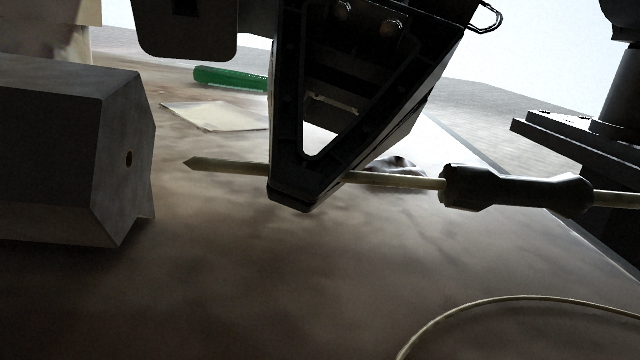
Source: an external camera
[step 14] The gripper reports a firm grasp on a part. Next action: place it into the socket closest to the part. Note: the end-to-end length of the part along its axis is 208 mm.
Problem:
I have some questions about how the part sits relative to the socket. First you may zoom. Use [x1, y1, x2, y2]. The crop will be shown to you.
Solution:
[80, 70, 280, 270]
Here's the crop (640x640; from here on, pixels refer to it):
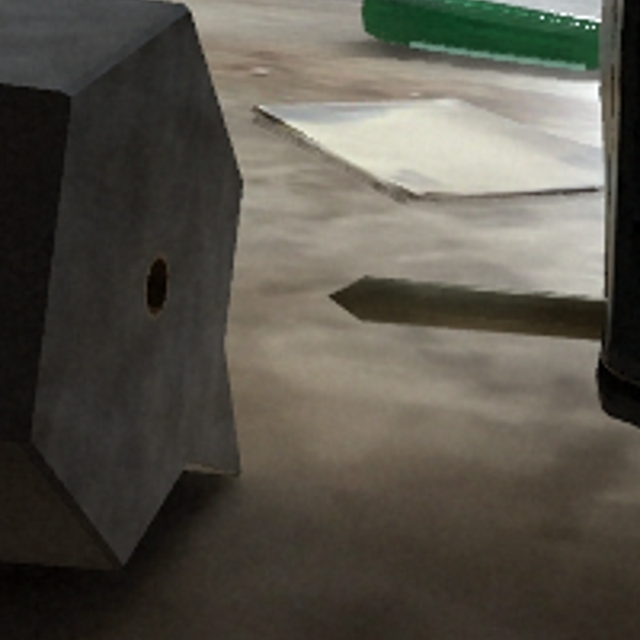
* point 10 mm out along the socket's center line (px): (283,300)
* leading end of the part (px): (327,296)
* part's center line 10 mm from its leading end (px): (446,306)
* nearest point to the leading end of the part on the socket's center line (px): (315,303)
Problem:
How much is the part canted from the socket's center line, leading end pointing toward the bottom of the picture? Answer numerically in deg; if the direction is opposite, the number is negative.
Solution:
2
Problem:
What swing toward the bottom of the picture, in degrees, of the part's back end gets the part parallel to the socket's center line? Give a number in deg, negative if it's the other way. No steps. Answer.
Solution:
2
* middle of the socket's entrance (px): (157,286)
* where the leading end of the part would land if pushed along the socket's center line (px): (174,279)
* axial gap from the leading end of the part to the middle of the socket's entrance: 13 mm
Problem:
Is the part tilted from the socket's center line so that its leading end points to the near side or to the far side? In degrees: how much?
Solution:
5 degrees to the near side
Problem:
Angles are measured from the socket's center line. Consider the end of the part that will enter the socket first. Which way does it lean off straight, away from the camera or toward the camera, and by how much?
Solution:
Toward the camera, 5°
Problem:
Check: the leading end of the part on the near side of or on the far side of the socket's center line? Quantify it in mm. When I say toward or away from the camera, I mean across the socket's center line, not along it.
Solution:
4 mm to the far side
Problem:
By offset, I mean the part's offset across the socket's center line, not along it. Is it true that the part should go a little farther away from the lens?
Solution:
No
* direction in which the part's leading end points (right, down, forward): [-0.98, -0.08, -0.20]
